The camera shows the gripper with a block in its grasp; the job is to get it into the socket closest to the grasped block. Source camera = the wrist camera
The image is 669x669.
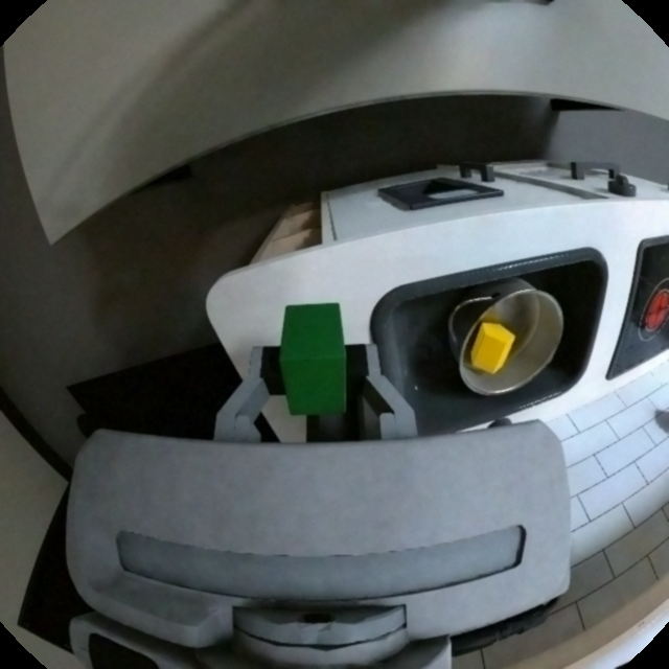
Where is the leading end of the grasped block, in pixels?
(317, 385)
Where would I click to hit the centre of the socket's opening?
(341, 412)
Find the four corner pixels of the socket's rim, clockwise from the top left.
(319, 383), (361, 384), (366, 441), (319, 442)
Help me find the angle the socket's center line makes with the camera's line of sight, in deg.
24 degrees
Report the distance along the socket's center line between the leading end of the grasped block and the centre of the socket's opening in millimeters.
38.2 mm
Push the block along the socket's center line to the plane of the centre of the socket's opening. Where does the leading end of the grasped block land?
(315, 414)
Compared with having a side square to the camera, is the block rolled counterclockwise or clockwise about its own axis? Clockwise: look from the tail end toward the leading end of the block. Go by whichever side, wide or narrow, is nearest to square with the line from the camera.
Clockwise
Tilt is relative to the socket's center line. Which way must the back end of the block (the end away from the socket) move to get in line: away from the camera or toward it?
Toward it
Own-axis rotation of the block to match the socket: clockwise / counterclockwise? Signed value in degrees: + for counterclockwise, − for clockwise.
-1
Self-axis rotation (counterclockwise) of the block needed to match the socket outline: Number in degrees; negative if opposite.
-1
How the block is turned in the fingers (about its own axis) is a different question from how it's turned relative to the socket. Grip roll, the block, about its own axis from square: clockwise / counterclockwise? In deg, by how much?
Counterclockwise, 1 degree
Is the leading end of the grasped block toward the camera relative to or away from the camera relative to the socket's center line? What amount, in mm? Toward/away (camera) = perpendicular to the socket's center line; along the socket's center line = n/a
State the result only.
Toward, 4.1 mm
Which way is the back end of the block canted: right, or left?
It's canted left.
